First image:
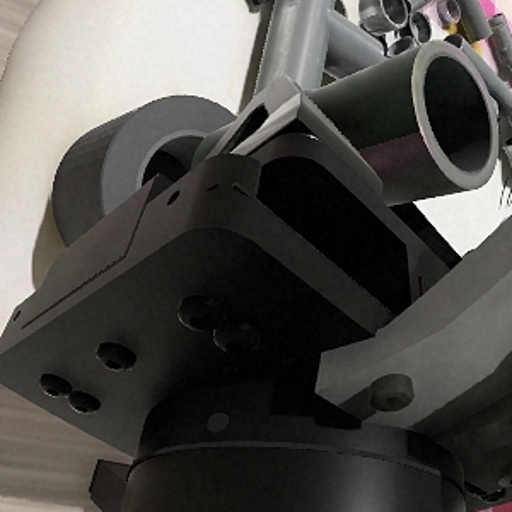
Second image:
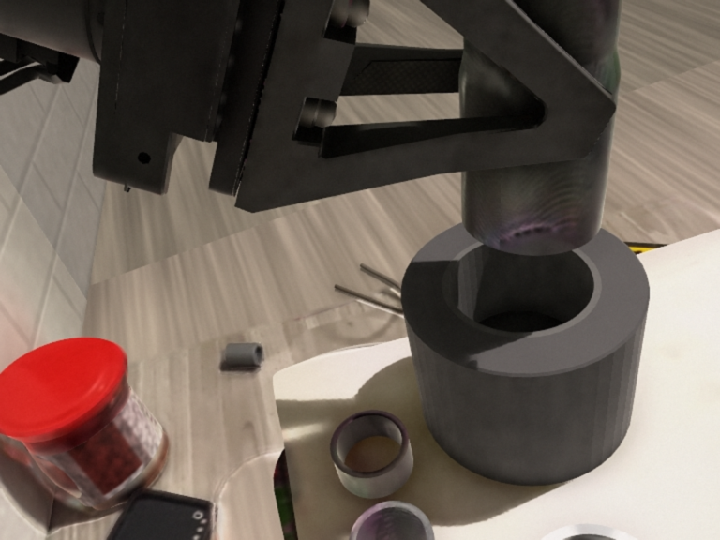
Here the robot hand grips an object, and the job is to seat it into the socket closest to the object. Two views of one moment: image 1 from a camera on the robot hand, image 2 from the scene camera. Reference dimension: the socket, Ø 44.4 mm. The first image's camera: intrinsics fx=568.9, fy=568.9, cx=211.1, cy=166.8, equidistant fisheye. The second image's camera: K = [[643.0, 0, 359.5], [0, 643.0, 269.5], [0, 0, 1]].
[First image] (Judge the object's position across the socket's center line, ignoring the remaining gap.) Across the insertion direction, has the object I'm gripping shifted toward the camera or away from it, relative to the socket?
It has shifted away from the camera.
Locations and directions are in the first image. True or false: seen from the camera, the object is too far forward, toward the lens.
False
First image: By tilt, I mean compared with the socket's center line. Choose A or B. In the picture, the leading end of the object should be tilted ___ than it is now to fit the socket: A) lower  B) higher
B
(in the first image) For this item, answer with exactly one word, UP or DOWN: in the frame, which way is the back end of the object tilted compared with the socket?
UP
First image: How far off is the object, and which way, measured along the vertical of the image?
2.0 mm toward the top
